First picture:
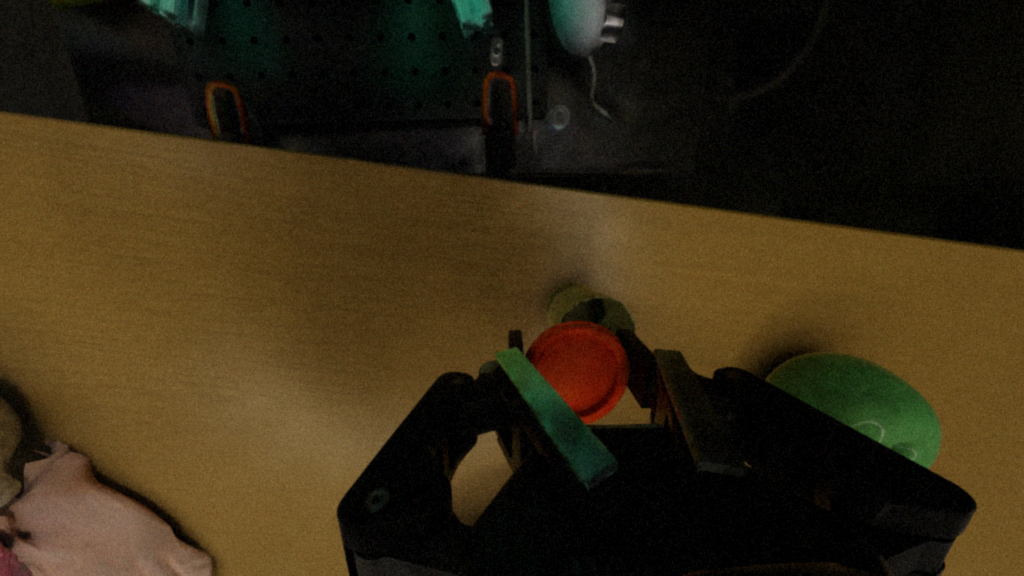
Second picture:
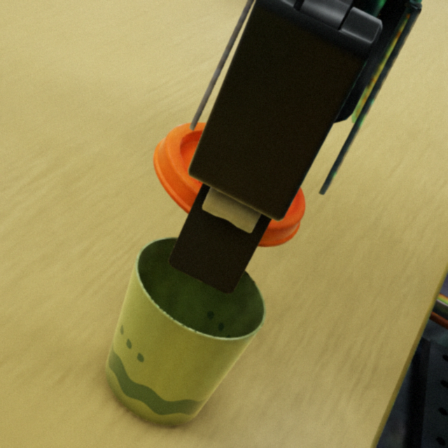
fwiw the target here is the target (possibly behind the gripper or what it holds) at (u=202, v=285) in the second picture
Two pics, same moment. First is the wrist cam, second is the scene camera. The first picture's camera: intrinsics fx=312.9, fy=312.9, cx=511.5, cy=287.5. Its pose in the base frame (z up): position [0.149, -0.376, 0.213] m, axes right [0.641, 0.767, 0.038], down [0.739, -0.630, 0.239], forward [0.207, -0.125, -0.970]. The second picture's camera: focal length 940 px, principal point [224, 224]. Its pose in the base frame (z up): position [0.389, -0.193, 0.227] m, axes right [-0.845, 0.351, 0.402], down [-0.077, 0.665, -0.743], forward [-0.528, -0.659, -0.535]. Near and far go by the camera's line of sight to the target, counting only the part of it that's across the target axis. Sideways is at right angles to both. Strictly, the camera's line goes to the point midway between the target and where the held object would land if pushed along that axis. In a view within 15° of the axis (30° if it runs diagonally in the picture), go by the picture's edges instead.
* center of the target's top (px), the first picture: [595, 335]
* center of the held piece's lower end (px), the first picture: [574, 371]
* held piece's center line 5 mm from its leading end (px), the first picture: [576, 375]
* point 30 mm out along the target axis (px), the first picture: [614, 360]
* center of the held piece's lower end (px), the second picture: [226, 190]
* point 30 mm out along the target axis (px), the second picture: [241, 214]
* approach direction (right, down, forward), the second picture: [-0.40, 0.74, 0.53]
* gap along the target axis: 24.7 mm
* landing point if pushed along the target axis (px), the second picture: [196, 246]
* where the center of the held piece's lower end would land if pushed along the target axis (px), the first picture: [564, 349]
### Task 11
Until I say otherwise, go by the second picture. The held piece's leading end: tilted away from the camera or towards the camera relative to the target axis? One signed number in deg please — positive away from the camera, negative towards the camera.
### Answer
0.5
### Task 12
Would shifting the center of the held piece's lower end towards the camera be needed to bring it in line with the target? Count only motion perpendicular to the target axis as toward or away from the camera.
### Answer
yes
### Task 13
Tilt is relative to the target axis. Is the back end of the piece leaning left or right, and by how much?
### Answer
Right, 3.6°
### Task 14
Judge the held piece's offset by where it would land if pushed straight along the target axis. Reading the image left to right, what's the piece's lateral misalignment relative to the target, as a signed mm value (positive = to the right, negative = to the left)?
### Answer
-7.7 mm
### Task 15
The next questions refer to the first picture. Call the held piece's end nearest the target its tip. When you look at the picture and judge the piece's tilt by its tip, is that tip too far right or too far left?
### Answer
The tip is too far left.
